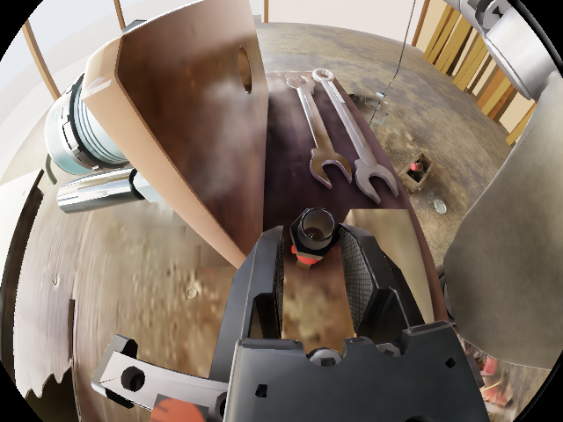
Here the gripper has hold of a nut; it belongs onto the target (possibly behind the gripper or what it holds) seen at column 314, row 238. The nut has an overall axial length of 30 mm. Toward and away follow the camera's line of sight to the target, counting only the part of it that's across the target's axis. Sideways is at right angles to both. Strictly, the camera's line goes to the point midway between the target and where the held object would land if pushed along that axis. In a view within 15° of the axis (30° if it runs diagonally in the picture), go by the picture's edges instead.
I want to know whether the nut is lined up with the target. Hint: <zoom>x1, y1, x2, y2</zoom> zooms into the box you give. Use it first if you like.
<zoom>250, 200, 350, 300</zoom>
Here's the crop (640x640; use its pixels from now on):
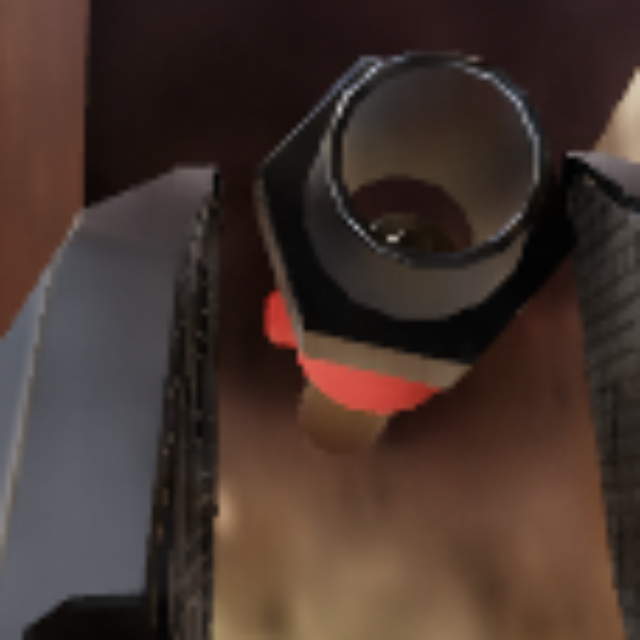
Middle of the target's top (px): (411, 250)
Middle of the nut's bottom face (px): (400, 249)
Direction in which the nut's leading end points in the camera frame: [0.05, 0.32, 0.95]
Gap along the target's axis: 10 mm
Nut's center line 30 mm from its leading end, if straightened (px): (472, 68)
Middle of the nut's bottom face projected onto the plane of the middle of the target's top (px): (382, 294)
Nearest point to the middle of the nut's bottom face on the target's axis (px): (431, 203)
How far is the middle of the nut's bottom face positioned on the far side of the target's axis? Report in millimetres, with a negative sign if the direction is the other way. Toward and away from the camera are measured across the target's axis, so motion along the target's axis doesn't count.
-5
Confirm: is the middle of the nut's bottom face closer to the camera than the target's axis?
Yes
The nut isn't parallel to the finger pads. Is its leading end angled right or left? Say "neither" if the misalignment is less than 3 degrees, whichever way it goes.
neither
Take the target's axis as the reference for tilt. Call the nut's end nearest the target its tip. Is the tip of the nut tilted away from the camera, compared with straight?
Yes
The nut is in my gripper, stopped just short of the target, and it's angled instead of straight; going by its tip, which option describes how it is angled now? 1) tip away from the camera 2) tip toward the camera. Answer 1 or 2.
1
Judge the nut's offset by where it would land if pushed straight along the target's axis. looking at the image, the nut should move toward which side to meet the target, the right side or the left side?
the right side
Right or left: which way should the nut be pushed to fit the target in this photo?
It should be pushed to the right.
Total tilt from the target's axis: 13 degrees
